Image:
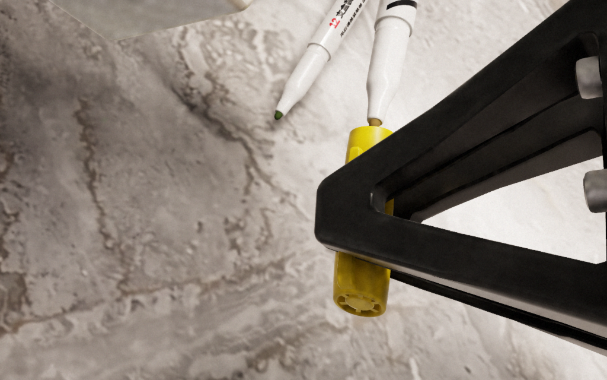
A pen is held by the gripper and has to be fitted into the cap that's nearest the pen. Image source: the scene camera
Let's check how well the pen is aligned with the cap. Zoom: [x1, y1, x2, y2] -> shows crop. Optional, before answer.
[290, 20, 440, 170]
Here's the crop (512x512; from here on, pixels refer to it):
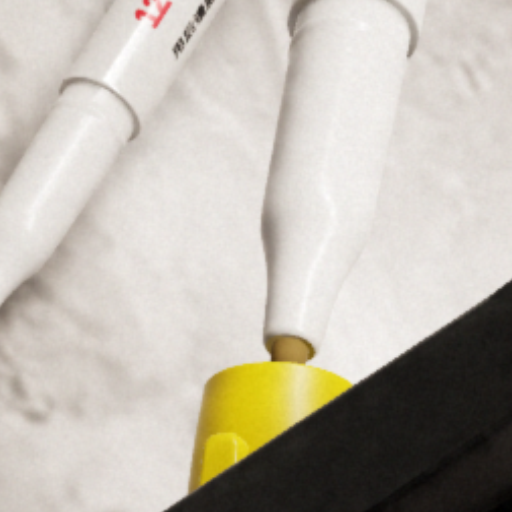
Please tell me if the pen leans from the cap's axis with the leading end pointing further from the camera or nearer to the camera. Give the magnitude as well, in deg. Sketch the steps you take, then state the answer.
Leading end at (284, 380)
30 mm back along its center line: (348, 55)
If it were straight, that would be at (313, 3)
The difference has a component of 41.5 px further from the camera
At about 7.36 px/mm, that's 41.5 / 7.36 = 5.6 mm
Its tail end leans asin(5.6 / 30) = 11° that way, so its leading end points nearer to the camera
So: nearer, 11°
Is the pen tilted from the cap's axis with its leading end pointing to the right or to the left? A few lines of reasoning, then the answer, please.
Leading end at (284, 380)
30 mm back along its center line: (348, 55)
If it were straight, that would be at (313, 3)
The difference has a component of 39.7 px to the right
At about 13.59 px/mm, that's 39.7 / 13.59 = 2.9 mm
Its tail end leans asin(2.9 / 30) = 6° that way, so its leading end points to the left
So: left
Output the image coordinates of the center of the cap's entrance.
(282, 394)
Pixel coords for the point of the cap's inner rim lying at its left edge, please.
(212, 389)
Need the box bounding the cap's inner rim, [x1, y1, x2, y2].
[214, 364, 351, 422]
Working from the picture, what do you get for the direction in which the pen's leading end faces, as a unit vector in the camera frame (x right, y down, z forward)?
[-0.21, 0.85, -0.49]
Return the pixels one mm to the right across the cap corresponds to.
14.6
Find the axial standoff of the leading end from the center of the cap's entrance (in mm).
1.1 mm
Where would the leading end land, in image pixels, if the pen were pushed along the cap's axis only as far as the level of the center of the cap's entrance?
(283, 394)
